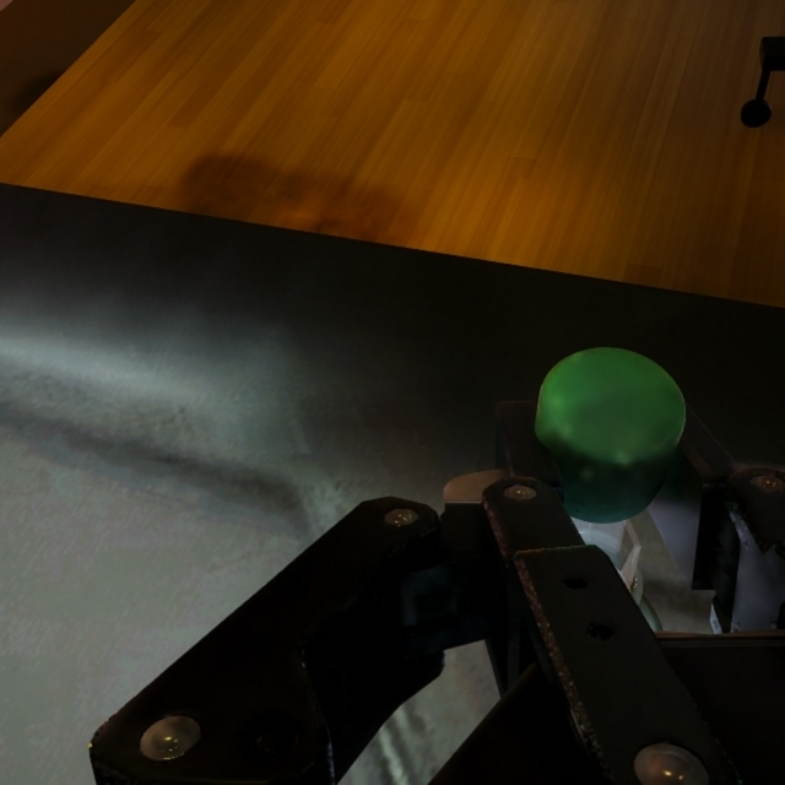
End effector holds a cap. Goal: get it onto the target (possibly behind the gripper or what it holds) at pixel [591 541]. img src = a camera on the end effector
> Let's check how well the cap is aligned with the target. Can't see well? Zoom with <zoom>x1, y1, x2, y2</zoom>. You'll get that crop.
<zoom>410, 370, 750, 710</zoom>
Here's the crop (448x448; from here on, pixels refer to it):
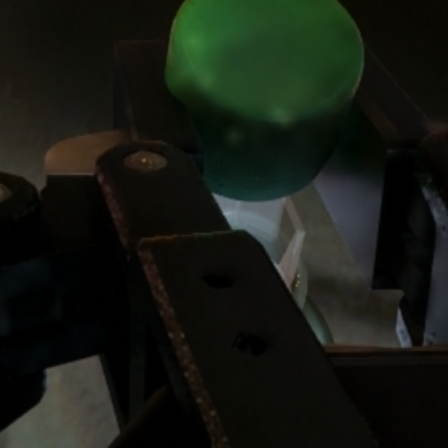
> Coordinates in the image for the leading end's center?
(244, 127)
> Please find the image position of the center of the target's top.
(240, 225)
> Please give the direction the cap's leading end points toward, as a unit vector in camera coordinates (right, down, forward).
[0.07, 0.59, 0.81]
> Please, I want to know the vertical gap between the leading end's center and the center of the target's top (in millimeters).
26 mm
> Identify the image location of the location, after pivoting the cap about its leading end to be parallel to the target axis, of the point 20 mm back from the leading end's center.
(253, 51)
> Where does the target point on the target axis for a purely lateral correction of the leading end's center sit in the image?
(250, 148)
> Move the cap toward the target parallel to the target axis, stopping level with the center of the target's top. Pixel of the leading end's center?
(234, 205)
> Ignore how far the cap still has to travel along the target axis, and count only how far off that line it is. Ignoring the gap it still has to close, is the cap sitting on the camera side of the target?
No
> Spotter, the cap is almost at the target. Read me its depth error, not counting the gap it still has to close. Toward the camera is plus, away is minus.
-3 mm
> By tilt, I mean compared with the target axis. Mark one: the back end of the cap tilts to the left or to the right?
right
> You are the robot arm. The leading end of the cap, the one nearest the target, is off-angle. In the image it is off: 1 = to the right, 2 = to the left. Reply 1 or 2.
2
